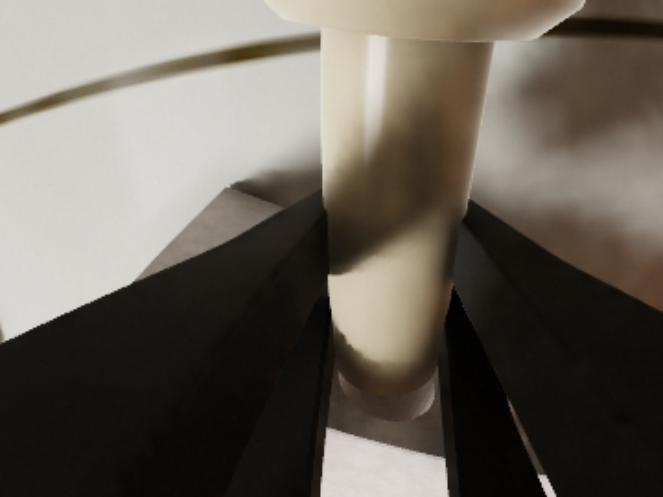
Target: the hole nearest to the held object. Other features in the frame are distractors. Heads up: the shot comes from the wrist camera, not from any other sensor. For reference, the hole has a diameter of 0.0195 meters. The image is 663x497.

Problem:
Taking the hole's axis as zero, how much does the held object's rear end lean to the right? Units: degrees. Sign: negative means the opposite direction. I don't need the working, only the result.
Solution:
-14
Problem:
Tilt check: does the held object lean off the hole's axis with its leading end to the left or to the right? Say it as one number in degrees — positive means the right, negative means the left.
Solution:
14
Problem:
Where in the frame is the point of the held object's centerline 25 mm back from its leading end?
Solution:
(393, 234)
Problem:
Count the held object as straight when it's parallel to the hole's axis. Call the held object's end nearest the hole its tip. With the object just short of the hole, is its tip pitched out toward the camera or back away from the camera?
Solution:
Back away from the camera
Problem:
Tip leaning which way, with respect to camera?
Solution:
Away from the camera.
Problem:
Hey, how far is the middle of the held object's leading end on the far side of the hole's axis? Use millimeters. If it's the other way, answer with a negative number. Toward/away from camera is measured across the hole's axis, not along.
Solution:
-6
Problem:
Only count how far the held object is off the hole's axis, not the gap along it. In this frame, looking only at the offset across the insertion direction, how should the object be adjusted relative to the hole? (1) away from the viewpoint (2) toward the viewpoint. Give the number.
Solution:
1
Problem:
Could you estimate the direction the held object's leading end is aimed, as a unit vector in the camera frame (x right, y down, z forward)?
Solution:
[-0.11, 0.87, 0.49]
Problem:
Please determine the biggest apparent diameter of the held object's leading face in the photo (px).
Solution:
102
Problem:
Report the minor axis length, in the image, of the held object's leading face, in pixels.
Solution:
75
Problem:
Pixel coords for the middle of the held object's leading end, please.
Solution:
(386, 359)
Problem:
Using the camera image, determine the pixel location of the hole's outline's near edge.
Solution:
(371, 415)
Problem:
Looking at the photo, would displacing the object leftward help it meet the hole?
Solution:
No
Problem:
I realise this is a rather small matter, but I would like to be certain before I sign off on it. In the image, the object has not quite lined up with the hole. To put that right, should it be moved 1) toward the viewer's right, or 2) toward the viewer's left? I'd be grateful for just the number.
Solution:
1
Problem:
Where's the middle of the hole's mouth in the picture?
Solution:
(387, 379)
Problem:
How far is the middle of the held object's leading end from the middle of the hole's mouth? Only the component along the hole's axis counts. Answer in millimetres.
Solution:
12 mm
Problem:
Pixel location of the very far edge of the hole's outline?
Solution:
(401, 347)
